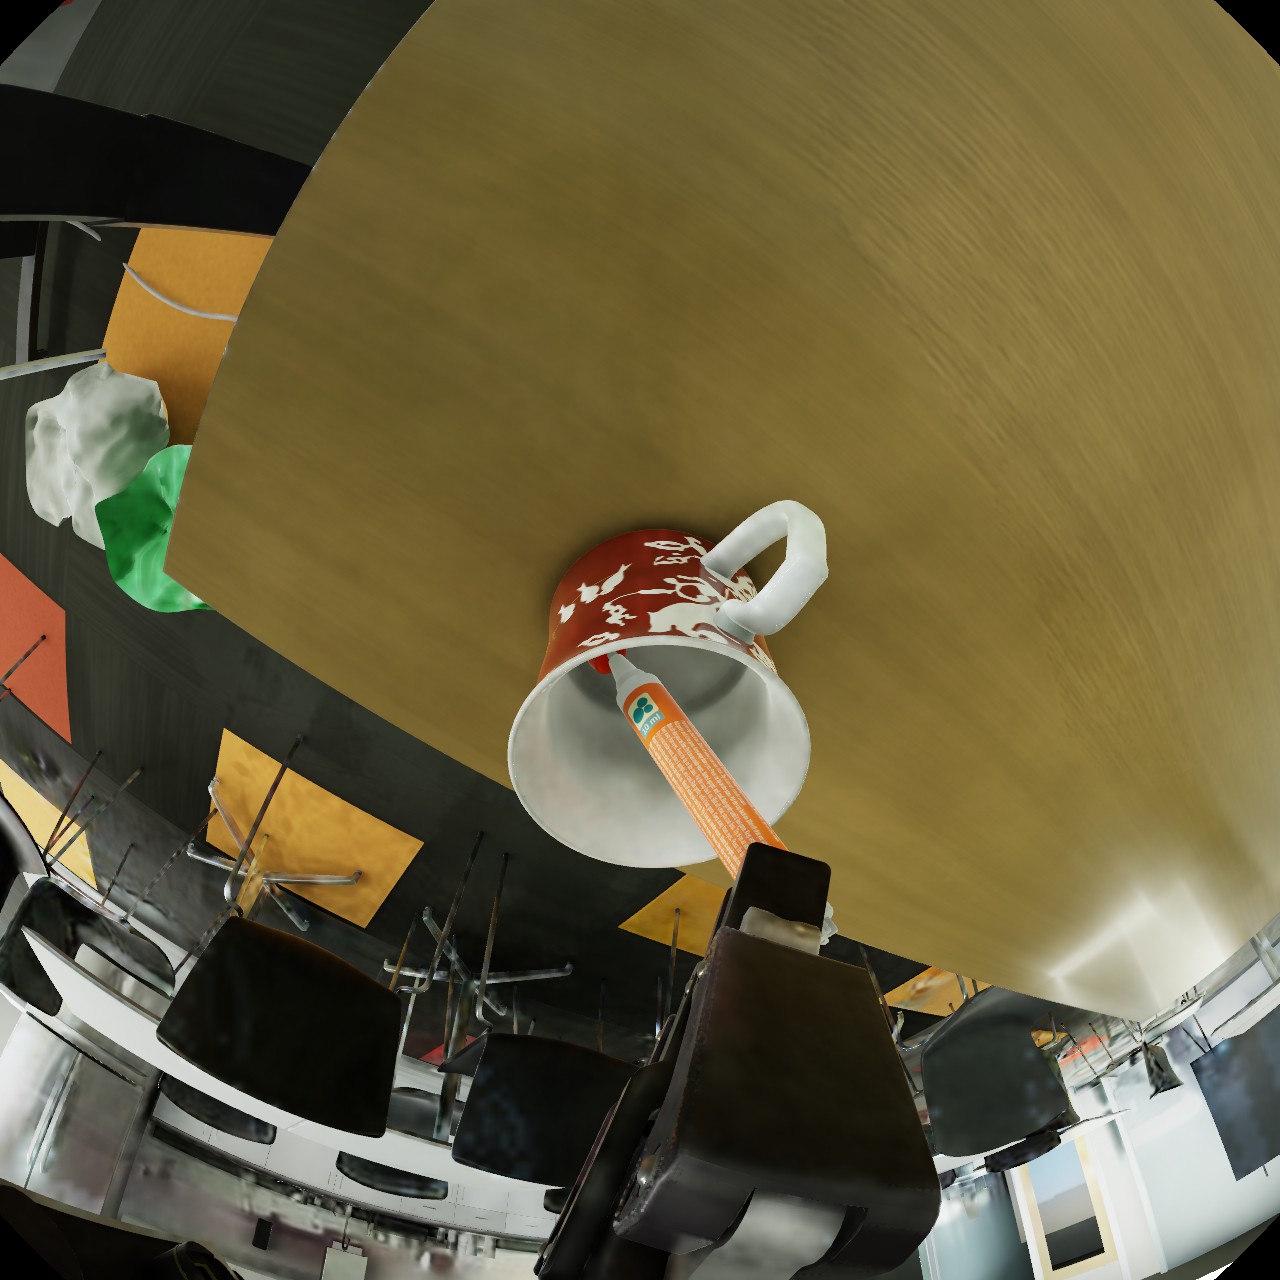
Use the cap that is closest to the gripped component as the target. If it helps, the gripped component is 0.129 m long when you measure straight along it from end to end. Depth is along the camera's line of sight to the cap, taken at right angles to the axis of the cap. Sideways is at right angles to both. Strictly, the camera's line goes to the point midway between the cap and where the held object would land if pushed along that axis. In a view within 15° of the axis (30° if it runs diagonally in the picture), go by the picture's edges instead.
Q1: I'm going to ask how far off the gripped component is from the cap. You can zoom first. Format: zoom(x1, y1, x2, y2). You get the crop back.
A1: zoom(550, 610, 680, 740)
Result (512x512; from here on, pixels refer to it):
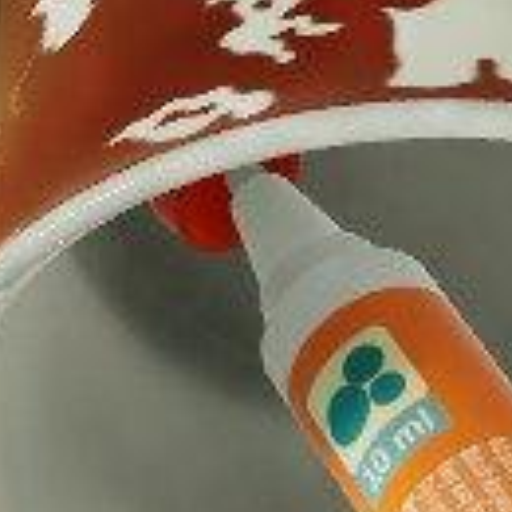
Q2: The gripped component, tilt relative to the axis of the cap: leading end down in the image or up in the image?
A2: up
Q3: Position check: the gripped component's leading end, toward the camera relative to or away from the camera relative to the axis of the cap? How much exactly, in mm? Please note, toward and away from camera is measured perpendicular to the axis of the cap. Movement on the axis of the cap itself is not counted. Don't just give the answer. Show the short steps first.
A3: Leading end at (240, 169), cap at (239, 185)
Gap along the axis ≈ 2.6 mm
Pushed straight in, it lands at (223, 157)
Its miss has a component of 29.5 px toward the camera
Scale that way ≈ 6.73 px/mm
Offset = 29.5 / 6.73 = 4.4 mm
=> toward, 4.4 mm
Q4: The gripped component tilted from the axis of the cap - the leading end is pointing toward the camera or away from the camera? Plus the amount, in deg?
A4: away, 9°
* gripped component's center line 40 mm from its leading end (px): (424, 433)
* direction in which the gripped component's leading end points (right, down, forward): [-0.42, -0.53, 0.74]
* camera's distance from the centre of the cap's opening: 22.7 cm
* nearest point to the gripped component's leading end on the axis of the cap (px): (255, 197)
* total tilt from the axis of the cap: 15°
